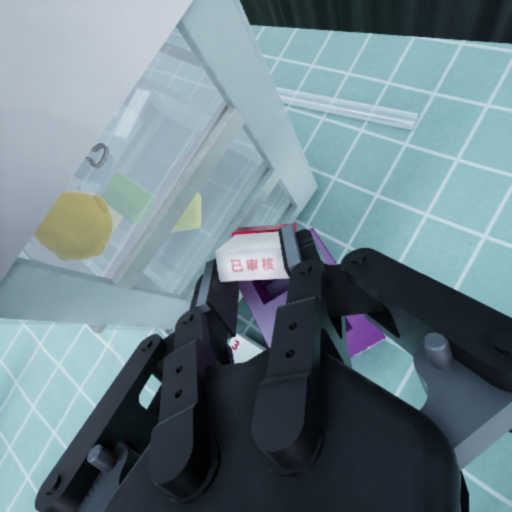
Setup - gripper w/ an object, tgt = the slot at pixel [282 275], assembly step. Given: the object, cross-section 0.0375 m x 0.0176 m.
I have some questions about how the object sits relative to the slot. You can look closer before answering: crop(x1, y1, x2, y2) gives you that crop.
crop(170, 120, 390, 340)
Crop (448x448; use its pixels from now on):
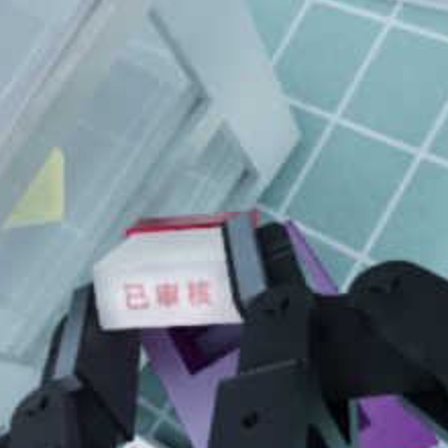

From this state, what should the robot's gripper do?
Swing the object's tail end 9.6 deg left and 28.3 deg toward the top of the picture, pivoting on its leading end. Twist it 30.2 deg counterclockwise, as seen from its tail end. Shift the object 6 mm right and 23 mm toward the bottom of the picture. Then slide it straight in.

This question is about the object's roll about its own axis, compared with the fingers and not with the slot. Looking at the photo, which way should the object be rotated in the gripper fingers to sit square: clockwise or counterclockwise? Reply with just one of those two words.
counterclockwise

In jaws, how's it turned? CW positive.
+20.4°
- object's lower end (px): (200, 242)
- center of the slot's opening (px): (229, 317)
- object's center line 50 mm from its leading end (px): (176, 279)
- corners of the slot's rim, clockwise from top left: (163, 324), (267, 257), (300, 309), (191, 377)
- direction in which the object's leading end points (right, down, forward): [0.15, -0.23, 0.96]
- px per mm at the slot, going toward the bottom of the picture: 3.1
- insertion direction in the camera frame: [0.35, 0.24, 0.90]
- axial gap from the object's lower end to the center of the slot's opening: 8 mm
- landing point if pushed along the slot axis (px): (208, 249)
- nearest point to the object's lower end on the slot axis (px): (221, 311)
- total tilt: 30.1 deg
